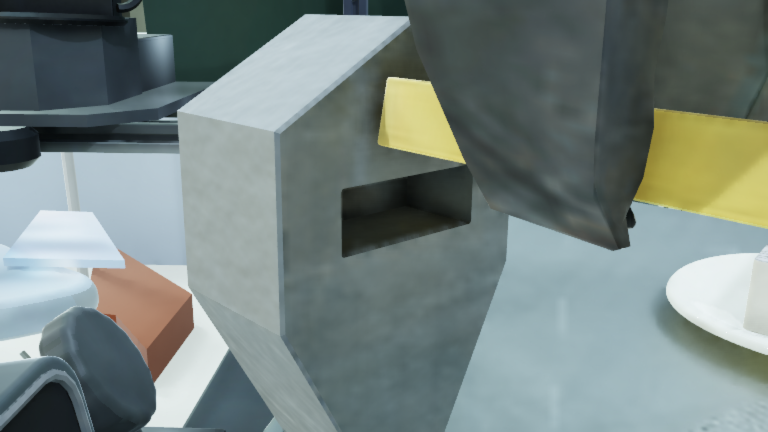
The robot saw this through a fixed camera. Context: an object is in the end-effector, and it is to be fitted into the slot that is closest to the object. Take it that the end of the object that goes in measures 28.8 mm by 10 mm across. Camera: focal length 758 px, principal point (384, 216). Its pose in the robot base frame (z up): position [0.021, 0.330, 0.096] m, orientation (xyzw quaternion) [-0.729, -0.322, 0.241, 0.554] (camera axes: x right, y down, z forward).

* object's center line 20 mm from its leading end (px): (547, 136)
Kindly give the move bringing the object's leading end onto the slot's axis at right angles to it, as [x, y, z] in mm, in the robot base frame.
[0.0, -4.3, -14.2]
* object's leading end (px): (443, 119)
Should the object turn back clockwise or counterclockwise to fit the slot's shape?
counterclockwise
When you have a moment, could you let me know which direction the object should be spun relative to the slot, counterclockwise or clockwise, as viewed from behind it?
Counterclockwise
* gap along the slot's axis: 2.5 mm
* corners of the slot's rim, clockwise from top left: (341, 189), (473, 163), (470, 223), (341, 258)
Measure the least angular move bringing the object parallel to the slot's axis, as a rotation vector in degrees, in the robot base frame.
[0, -1, 0]
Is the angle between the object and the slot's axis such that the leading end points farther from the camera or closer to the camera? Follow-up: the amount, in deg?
0°
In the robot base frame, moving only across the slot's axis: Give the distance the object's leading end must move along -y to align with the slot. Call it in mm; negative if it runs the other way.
4.3
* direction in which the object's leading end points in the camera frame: [-0.68, -0.21, 0.71]
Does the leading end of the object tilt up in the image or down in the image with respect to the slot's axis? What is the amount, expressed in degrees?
1° up
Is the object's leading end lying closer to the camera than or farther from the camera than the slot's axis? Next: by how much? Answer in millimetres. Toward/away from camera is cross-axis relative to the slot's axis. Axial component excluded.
0.2 mm farther
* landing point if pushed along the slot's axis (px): (432, 117)
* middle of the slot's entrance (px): (411, 207)
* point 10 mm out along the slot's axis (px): (457, 220)
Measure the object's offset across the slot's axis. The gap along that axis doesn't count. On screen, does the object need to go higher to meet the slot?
No
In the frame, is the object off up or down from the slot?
up
